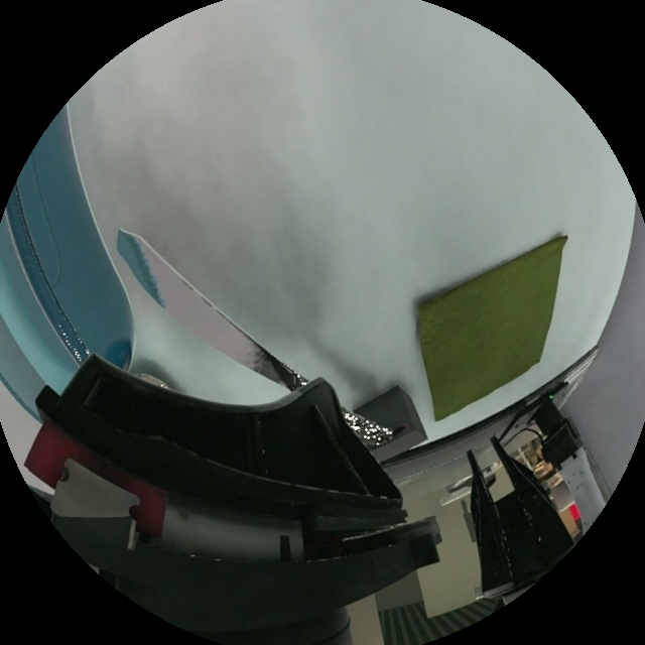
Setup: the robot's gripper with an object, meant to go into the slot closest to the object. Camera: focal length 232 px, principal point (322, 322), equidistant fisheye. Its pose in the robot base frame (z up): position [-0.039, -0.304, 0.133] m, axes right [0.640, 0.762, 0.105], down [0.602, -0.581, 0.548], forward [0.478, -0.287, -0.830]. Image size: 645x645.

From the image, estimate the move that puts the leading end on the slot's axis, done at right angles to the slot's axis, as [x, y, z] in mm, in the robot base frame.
[0.0, 6.0, -4.5]
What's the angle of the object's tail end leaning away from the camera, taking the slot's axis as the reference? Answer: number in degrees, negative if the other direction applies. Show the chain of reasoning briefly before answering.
If it were straight, the object would be seen about 31° from end-on
It's seen about 33° from end-on
Its tail end leans 33 - 31 = 2° away from the camera, so its leading end points towards the camera
Answer: +2
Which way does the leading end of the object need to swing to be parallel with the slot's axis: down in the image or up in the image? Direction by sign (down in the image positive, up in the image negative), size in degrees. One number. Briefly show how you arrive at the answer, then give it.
Leading end at (387, 441)
50 mm back along its center line: (353, 422)
If it were straight, that would be at (355, 423)
The difference has a component of 0.3 px up in the image
At about 1.41 px/mm, that's 0.3 / 1.41 = 0.2 mm
Its tail end leans asin(0.2 / 50) = 0° that way
Answer: 0
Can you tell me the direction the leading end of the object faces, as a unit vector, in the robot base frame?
[1.00, 0.02, 0.04]
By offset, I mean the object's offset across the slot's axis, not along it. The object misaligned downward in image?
Yes
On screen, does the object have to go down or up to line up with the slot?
Up
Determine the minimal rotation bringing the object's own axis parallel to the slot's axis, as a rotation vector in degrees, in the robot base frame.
[0, 2, -1]
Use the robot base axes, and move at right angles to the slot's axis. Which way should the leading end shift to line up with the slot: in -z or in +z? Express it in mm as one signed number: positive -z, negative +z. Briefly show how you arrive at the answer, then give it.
Move down in the image ≈ -7.5 mm, along [0.00, -0.80, 0.60]
Move away from the camera ≈ 0.0 mm, along [0.00, -0.60, -0.80]
z: -7.5 × 0.6 + 0.0 × -0.8 = -4.5 mm
Answer: +4.5
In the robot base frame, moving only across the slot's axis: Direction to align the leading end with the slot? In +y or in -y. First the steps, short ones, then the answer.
Move down in the image ≈ -7.5 mm, along [0.00, -0.80, 0.60]
Move away from the camera ≈ 0.0 mm, along [0.00, -0.60, -0.80]
y: -7.5 × -0.8 + 0.0 × -0.6 = 6.0 mm
Answer: +y
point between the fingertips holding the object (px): (301, 385)
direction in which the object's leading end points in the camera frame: [0.66, 0.61, 0.44]
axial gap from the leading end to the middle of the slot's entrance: 0.8 mm
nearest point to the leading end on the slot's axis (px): (391, 433)
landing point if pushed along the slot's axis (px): (387, 441)
